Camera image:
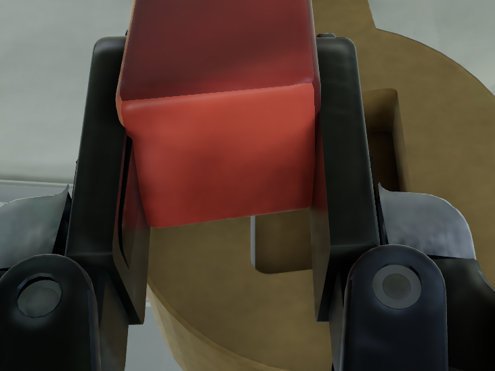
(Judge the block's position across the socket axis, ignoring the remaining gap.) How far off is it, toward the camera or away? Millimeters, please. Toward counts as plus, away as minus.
+13.9 mm
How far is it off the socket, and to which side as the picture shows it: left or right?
17.2 mm to the left
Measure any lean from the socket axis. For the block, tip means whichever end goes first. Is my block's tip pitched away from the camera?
No.
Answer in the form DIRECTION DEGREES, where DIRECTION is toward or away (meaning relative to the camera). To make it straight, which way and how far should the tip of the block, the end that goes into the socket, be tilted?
away 11
